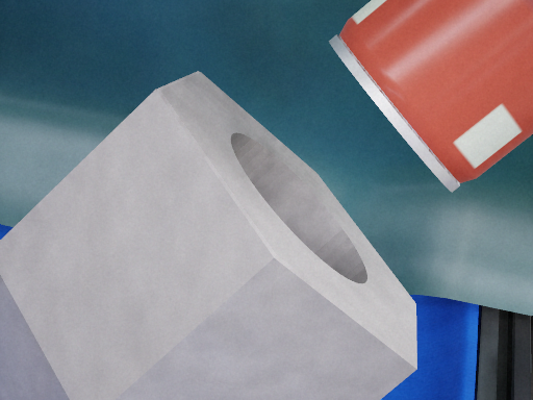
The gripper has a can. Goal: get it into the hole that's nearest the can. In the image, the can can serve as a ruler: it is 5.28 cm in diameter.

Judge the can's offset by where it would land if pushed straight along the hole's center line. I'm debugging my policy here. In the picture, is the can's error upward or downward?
Upward

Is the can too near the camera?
Yes

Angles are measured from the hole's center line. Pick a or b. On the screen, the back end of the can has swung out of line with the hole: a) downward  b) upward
a

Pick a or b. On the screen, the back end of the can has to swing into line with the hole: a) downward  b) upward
b

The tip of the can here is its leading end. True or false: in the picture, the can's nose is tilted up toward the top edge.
True

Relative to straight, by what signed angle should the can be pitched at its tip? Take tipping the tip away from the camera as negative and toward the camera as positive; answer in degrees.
-4°

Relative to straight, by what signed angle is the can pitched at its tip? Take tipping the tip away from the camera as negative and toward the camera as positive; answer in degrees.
+4°

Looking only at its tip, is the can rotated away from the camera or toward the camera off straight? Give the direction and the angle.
Toward the camera, 4°
